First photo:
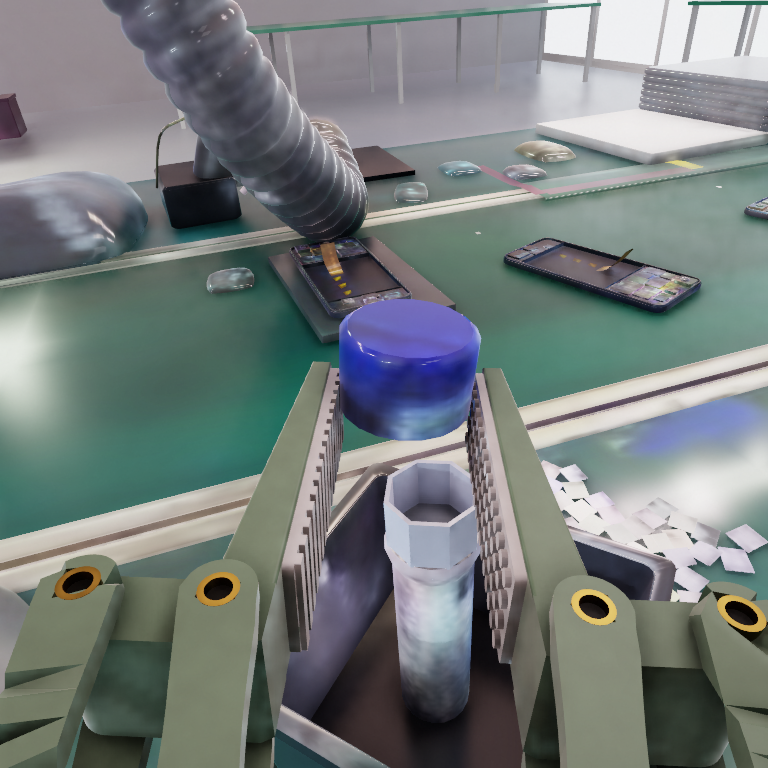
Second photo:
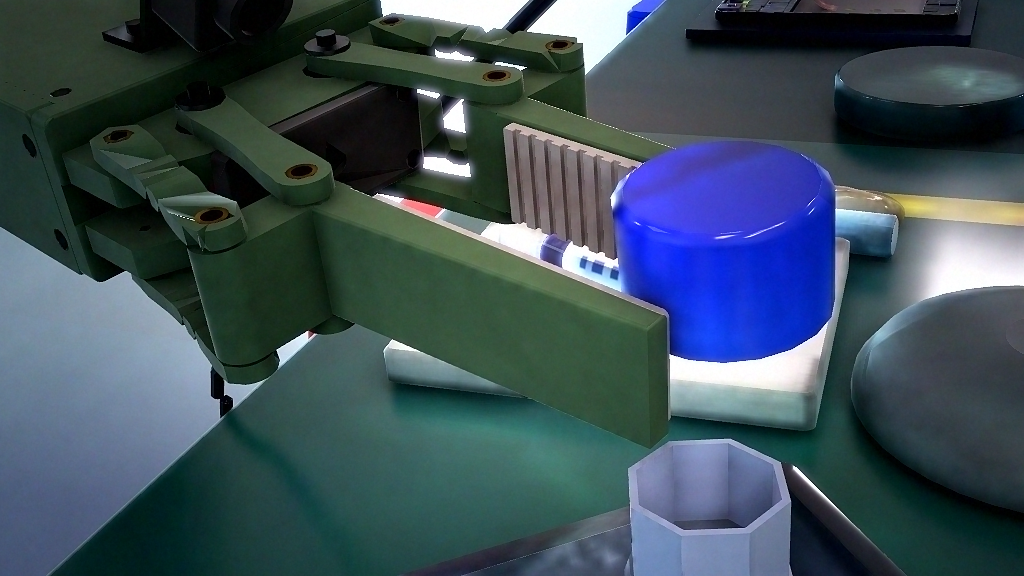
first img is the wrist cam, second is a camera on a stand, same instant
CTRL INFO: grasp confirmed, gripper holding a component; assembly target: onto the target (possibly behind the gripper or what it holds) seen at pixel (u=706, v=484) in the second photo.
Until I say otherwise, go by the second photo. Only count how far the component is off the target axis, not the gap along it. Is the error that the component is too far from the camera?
Yes

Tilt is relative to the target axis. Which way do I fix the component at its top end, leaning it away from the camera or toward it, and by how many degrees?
Away from the camera, 5°

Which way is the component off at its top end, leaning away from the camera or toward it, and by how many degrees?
Toward the camera, 5°

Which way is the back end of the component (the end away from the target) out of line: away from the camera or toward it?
Toward it

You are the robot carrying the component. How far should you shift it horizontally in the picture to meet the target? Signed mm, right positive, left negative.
-3.5 mm

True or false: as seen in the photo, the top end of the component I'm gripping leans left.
True

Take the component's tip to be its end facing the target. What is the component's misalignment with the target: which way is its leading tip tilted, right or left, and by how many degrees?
Right, 3 degrees
